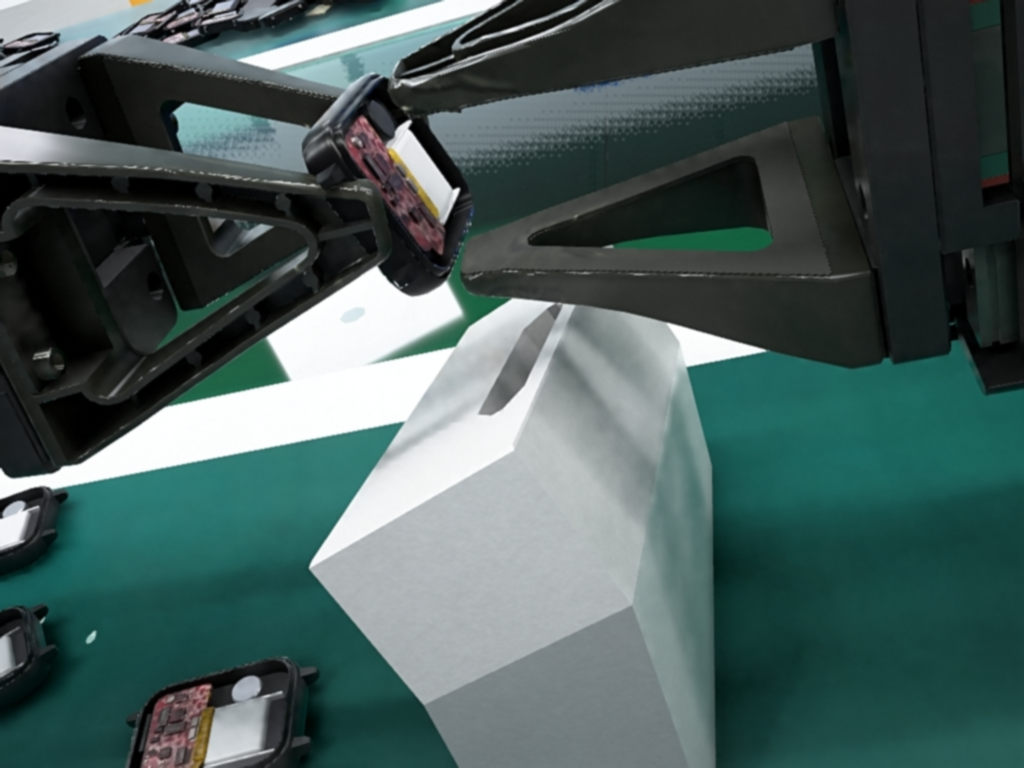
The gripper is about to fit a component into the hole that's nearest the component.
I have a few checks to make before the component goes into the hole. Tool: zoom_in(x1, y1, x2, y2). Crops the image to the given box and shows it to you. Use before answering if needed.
zoom_in(190, 0, 760, 570)
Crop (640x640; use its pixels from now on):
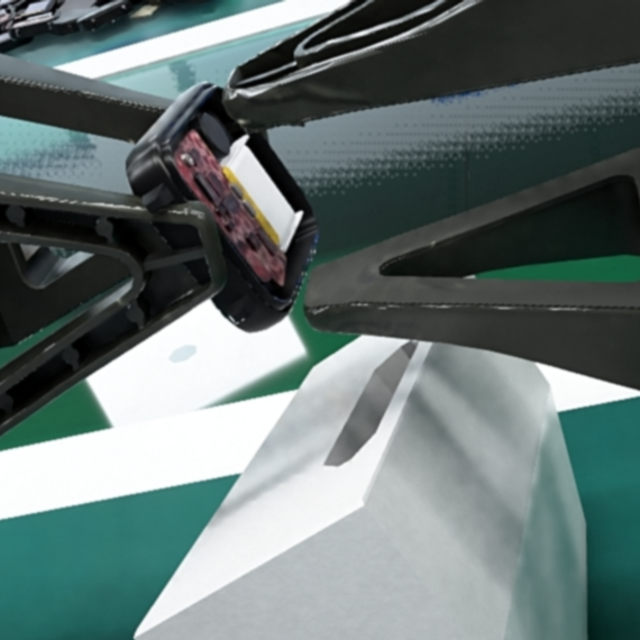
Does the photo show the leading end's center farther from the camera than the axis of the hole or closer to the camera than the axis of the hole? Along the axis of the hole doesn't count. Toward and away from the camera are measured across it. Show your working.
Leading end at (291, 287), hole at (374, 398)
Gap along the axis ≈ 25.4 mm
Pushed straight in, it lands at (372, 396)
Its miss has a component of 2.9 px farther from the camera
Scale that way ≈ 1.09 px/mm
Offset = 2.9 / 1.09 = 2.7 mm
Final answer: farther
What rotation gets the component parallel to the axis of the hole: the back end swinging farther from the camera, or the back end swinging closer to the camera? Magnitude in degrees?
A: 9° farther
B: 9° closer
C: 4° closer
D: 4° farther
A
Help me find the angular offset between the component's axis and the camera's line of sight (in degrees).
76°
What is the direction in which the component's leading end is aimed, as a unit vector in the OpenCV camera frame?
[0.56, 0.74, 0.37]
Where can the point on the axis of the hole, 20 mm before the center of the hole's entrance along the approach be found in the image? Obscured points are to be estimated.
(310, 311)
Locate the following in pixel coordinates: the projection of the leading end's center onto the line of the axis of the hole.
(292, 287)
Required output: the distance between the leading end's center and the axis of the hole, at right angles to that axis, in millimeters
2.6 mm
